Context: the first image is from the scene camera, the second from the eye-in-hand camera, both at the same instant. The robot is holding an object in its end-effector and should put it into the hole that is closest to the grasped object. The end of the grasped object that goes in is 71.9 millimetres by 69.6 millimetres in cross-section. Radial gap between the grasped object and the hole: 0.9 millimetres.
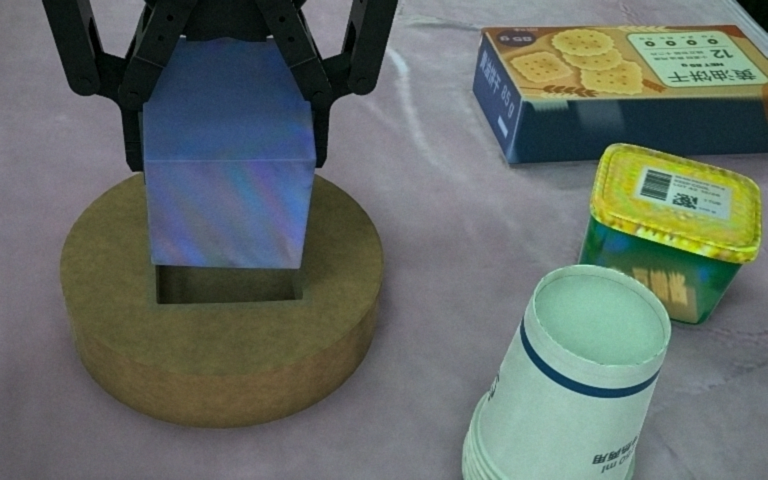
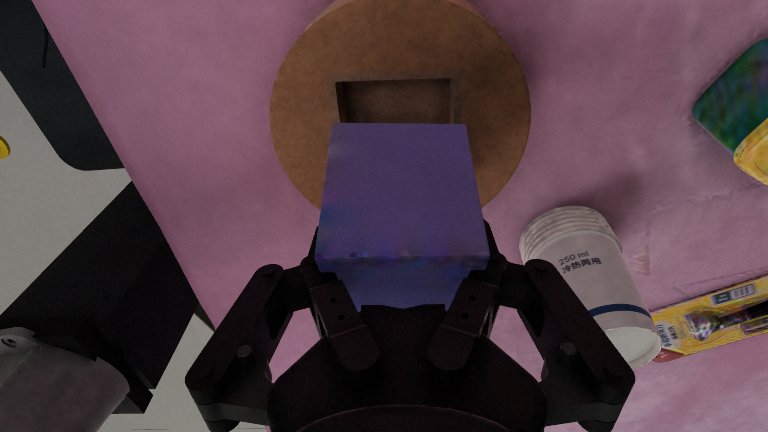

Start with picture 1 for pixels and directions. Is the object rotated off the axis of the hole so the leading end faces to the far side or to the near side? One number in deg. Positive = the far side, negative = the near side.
15
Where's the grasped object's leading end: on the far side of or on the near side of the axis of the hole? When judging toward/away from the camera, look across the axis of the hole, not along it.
Near side
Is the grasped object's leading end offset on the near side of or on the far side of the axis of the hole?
Near side
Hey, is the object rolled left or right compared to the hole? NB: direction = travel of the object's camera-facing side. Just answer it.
Left
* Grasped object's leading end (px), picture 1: (226, 204)
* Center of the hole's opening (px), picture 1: (226, 250)
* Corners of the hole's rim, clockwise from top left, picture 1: (156, 206), (289, 201), (303, 299), (152, 307)
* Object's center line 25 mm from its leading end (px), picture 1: (225, 173)
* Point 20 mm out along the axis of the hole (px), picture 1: (225, 221)
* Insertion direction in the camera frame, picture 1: [-0.10, 0.74, 0.67]
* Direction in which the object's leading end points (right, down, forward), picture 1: [-0.15, 0.54, 0.83]
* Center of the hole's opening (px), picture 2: (398, 138)
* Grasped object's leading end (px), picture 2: (399, 172)
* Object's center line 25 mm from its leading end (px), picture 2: (399, 206)
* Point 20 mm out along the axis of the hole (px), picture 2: (398, 154)
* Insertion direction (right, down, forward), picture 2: [0.03, -0.62, 0.79]
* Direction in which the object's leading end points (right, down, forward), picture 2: [0.01, -0.80, 0.60]
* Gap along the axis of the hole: 33.8 mm
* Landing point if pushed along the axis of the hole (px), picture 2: (399, 144)
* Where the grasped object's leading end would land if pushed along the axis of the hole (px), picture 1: (227, 256)
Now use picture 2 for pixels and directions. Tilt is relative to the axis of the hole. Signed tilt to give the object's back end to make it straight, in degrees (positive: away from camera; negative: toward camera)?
-15°
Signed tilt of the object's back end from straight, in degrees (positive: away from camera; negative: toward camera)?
+15°
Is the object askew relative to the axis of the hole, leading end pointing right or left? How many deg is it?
1 degree left
